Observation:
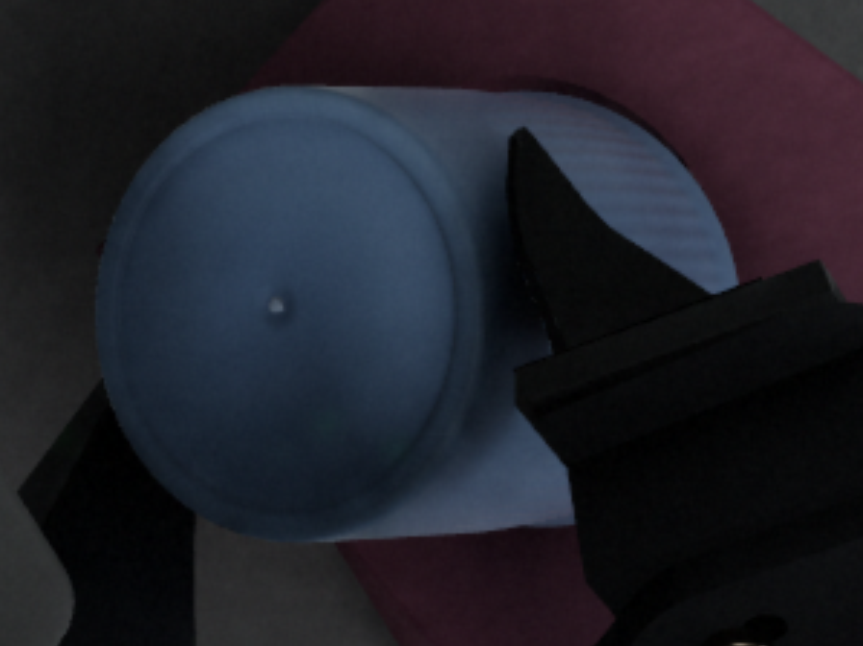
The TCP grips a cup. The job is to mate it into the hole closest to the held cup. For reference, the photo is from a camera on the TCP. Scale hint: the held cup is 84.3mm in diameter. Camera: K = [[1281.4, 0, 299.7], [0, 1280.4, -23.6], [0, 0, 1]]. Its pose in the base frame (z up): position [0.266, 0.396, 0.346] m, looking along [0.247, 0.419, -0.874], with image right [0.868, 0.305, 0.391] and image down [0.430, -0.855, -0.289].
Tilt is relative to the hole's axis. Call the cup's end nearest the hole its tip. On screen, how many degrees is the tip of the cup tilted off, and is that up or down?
5°, up
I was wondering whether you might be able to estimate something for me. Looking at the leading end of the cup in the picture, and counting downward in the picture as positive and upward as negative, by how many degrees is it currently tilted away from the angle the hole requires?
-5°
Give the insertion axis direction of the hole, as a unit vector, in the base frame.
[0.64, 0.20, -0.74]
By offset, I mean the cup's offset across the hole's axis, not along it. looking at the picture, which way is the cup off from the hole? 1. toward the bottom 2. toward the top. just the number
1
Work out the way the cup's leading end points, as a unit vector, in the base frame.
[0.69, 0.32, -0.64]
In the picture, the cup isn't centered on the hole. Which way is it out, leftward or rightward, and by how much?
Rightward, 4 mm
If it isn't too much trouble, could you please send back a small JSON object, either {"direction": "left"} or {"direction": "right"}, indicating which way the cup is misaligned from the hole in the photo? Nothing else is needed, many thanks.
{"direction": "right"}
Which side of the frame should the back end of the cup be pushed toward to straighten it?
Right
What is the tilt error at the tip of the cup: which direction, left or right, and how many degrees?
Right, 8°
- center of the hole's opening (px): (510, 276)
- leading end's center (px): (522, 300)
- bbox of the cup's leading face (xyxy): [334, 92, 741, 524]
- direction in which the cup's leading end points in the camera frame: [0.45, 0.21, 0.87]
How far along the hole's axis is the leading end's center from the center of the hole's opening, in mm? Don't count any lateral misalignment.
Can't tell exactly from nearly end-on: about 0 to 28 mm. A look from the side would settle it.
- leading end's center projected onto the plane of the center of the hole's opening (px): (528, 303)
